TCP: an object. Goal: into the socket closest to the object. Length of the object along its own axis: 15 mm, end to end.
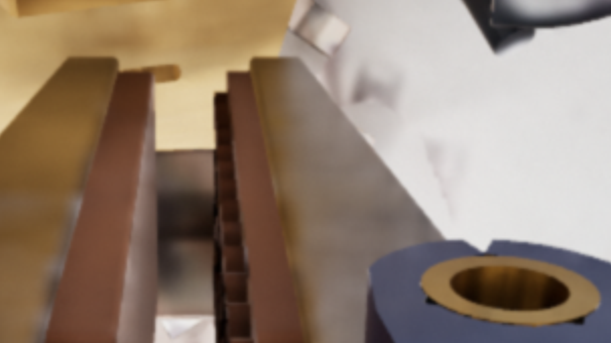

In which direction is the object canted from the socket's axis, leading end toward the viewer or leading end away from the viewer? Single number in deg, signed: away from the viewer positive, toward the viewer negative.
4
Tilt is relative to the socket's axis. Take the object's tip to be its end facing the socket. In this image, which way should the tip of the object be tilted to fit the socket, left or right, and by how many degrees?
Left, 6 degrees
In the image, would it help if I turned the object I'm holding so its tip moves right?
No
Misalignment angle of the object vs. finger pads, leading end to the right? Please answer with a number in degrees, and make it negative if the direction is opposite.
-1
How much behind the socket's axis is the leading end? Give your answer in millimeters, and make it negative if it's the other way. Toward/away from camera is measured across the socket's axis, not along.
-4
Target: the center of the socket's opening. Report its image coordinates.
(116, 80)
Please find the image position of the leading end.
(181, 151)
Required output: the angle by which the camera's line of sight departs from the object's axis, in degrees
78
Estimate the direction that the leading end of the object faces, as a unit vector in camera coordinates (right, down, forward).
[-0.03, -1.00, 0.03]
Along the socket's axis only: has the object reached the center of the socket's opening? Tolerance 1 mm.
no
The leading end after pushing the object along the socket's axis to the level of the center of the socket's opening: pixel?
(170, 64)
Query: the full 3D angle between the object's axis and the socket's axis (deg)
7
